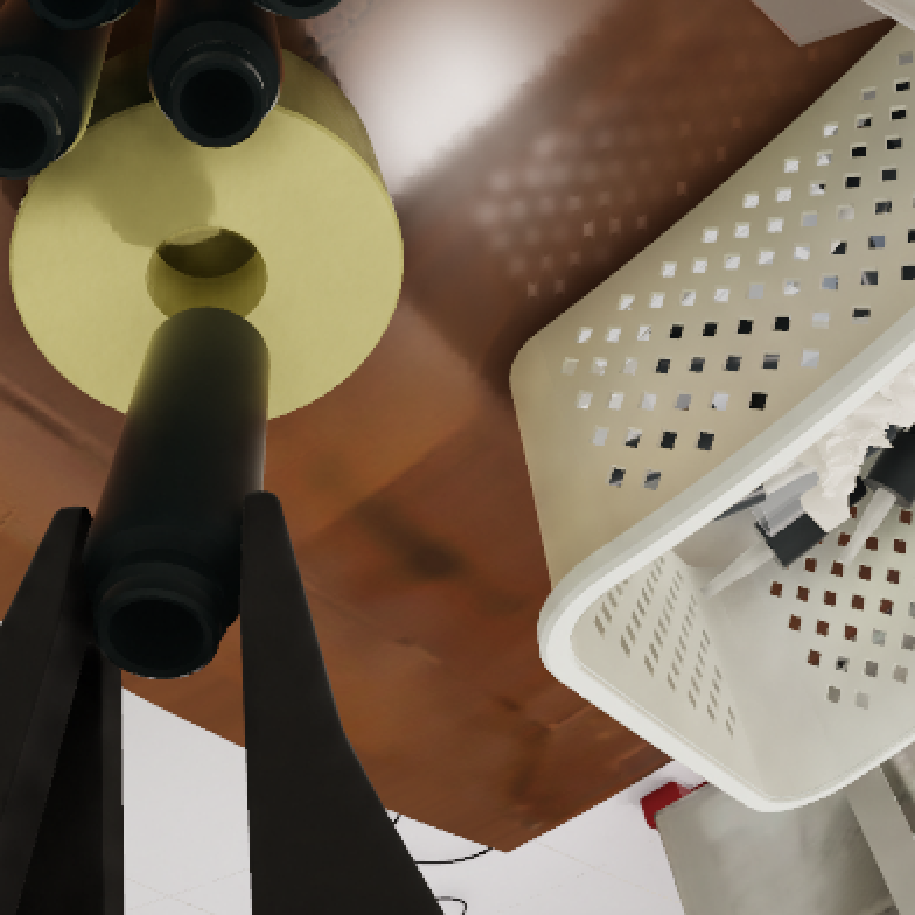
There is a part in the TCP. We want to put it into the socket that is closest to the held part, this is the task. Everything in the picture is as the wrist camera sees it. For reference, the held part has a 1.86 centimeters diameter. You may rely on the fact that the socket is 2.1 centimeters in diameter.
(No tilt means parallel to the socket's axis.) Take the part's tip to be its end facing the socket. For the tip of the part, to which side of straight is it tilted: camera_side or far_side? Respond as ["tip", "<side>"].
["tip", "far_side"]
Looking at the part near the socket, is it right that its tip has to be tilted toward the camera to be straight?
Yes
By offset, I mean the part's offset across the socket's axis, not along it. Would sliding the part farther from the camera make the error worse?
No
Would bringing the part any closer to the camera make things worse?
Yes
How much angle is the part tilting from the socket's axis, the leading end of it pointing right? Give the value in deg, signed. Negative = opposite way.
5
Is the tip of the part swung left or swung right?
It's swung right.
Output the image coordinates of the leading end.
(208, 360)
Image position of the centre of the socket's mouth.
(206, 279)
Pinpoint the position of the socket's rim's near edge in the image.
(206, 226)
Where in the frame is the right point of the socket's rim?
(267, 278)
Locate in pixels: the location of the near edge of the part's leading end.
(209, 304)
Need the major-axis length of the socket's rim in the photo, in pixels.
123
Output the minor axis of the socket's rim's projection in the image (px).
102
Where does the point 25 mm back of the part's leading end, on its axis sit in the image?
(192, 444)
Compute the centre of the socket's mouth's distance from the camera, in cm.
18.7 cm
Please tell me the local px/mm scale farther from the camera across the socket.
4.9
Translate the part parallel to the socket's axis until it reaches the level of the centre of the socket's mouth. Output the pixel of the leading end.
(207, 269)
